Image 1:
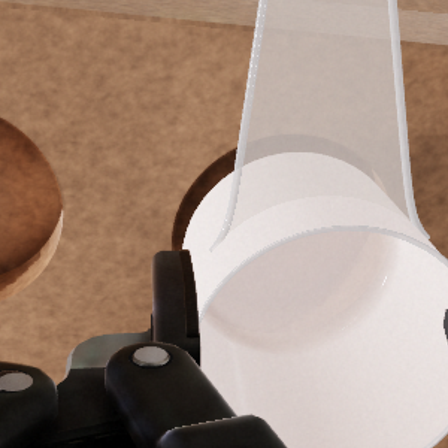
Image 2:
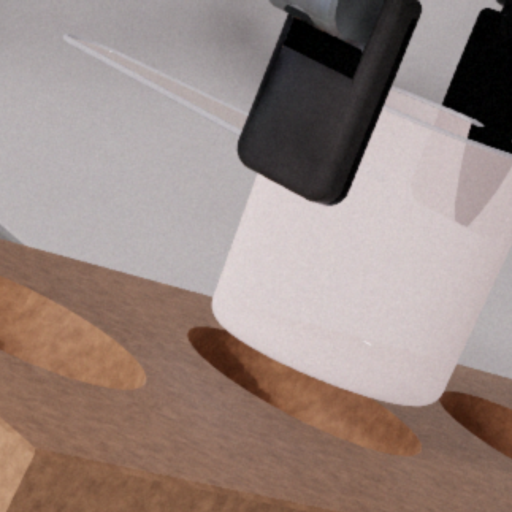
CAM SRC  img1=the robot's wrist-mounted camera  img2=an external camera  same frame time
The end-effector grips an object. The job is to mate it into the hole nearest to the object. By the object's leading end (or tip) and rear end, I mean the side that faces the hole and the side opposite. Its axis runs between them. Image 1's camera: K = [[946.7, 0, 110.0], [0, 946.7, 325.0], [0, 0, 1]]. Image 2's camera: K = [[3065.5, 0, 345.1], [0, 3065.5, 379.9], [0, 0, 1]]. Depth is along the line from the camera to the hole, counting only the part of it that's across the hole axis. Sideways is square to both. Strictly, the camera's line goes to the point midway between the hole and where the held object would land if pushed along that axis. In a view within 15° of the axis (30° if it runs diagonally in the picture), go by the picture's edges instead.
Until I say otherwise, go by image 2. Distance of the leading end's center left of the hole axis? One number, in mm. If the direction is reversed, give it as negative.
-0.2
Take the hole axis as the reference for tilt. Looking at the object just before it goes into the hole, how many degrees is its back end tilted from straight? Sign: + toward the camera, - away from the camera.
-1.9°
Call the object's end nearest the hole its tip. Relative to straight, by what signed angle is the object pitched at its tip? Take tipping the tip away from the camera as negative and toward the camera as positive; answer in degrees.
+1.9°
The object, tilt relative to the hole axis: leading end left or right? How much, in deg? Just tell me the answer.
right, 4.7 degrees
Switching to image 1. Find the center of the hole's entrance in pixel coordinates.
(281, 239)
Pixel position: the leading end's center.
(288, 252)
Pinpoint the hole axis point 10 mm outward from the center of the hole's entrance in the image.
(289, 261)
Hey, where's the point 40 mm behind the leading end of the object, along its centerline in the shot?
(325, 342)
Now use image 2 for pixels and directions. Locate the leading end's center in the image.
(321, 360)
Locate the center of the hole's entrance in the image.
(305, 390)
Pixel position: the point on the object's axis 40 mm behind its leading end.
(407, 152)
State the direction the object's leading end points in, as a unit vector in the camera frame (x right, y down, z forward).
[-0.38, 0.91, 0.17]
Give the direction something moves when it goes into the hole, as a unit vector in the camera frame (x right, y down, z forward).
[-0.45, 0.87, 0.20]
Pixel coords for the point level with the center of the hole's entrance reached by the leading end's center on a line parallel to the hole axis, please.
(306, 390)
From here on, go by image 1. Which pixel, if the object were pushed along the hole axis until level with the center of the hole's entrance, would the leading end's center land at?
(283, 239)
